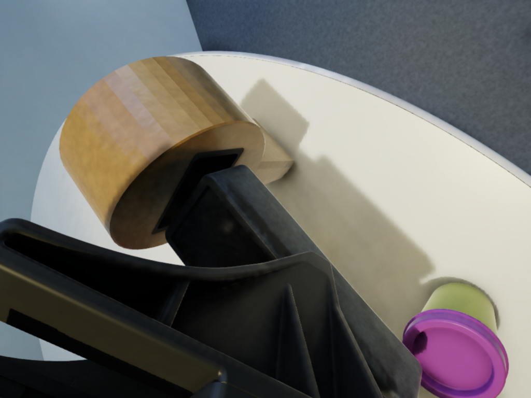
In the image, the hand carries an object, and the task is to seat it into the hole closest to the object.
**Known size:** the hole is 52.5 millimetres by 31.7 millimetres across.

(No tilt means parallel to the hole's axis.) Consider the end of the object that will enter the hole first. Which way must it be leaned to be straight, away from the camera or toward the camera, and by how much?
Away from the camera, 5°
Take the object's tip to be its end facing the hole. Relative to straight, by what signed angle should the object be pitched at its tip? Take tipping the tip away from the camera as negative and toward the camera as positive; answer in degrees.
-5°
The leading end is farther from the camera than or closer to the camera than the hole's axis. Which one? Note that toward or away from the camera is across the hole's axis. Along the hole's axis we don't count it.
closer
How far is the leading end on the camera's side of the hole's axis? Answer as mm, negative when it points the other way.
+8.3
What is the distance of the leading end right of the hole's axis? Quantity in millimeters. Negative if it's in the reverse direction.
-0.1
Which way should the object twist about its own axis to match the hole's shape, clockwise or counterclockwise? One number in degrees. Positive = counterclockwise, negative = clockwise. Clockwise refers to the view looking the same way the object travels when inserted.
0
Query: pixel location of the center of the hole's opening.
(197, 191)
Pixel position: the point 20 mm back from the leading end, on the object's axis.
(226, 227)
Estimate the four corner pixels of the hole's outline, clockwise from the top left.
(195, 158), (239, 153), (199, 215), (156, 229)
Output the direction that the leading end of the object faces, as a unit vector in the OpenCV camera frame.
[-0.65, -0.74, 0.19]
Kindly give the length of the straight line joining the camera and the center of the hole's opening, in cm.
18.1 cm
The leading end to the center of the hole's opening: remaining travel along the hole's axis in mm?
7.9 mm
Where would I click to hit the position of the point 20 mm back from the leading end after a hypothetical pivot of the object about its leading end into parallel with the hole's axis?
(225, 226)
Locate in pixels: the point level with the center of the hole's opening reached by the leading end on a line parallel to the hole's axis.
(193, 186)
